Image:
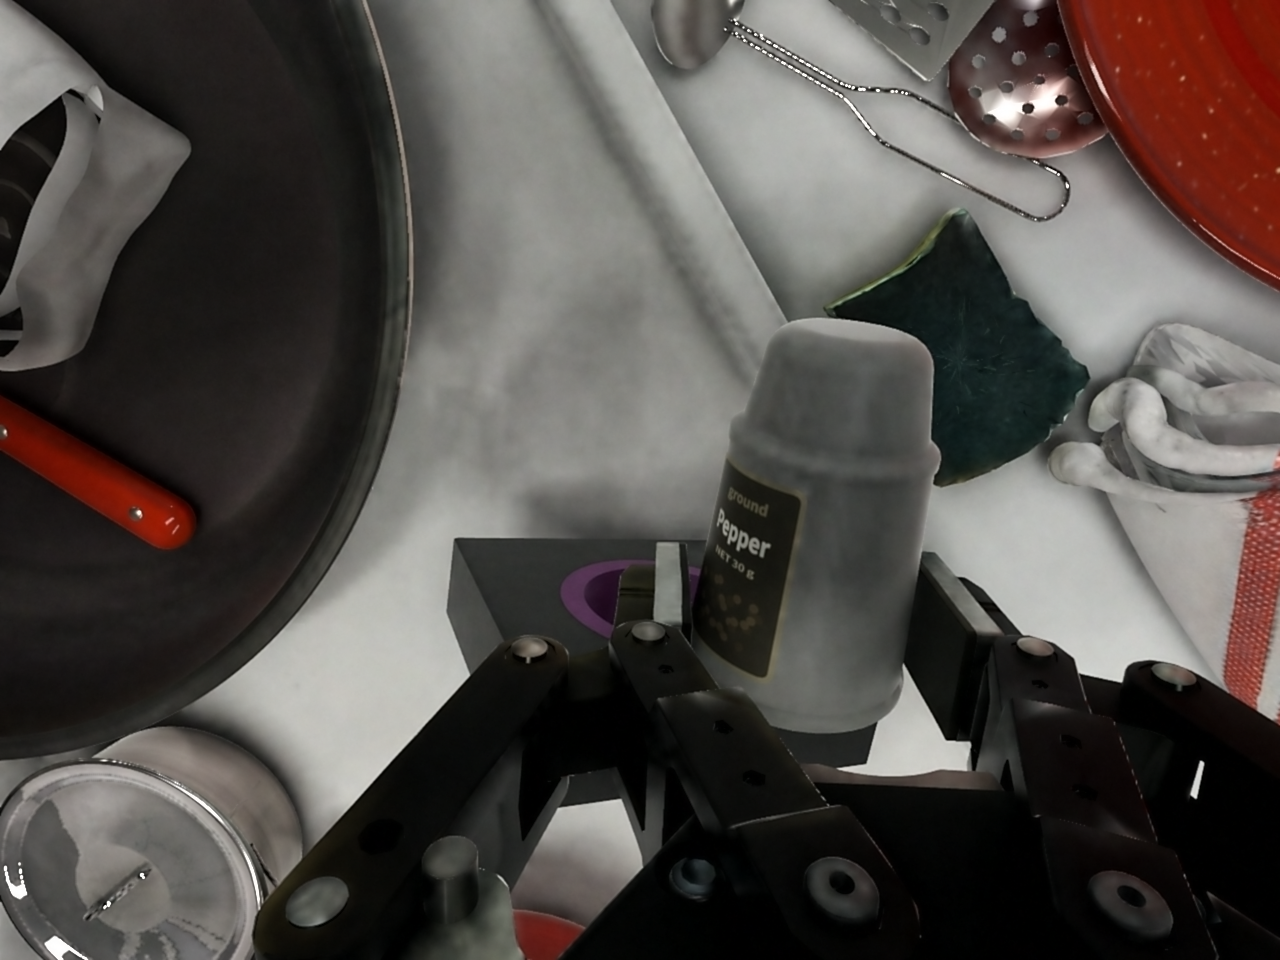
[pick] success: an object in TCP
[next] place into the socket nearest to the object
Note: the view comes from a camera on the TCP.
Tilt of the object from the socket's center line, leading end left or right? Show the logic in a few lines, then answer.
Leading end at (789, 660)
50 mm back along its center line: (832, 438)
If it were straight, that would be at (841, 431)
The difference has a component of 11.1 px left
At about 5.33 px/mm, that's 11.1 / 5.33 = 2.1 mm
Its back end leans asin(2.1 / 50) = 2° that way, so its leading end points right
So: right
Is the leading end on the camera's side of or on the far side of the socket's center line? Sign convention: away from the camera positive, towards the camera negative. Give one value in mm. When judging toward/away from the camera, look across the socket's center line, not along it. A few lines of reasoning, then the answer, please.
Leading end at (789, 660), socket at (675, 604)
Gap along the axis ≈ 5.7 mm
Pushed straight in, it lands at (784, 683)
Its miss has a component of 52.9 px towards the camera
Scale that way ≈ 1.81 px/mm
Offset = 52.9 / 1.81 = 29.2 mm
So: -29.2
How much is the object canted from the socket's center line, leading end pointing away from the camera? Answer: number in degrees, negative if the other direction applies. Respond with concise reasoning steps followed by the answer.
If it were straight, the object would be seen about 65° from end-on
It's seen about 56° from end-on
Its back end leans 65 - 56 = 9° towards the camera, so its leading end points away from the camera
So: 9
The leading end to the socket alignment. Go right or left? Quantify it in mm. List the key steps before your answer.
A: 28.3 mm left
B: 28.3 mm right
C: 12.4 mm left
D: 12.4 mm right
Leading end at (789, 660), socket at (675, 604)
Gap along the axis ≈ 5.7 mm
Pushed straight in, it lands at (784, 683)
Its miss has a component of 121.6 px right
Scale that way ≈ 4.3 px/mm
Offset = 121.6 / 4.3 = 28.3 mm
So: A
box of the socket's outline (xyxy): [584, 567, 766, 648]
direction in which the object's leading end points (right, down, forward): [-0.09, 0.92, 0.38]
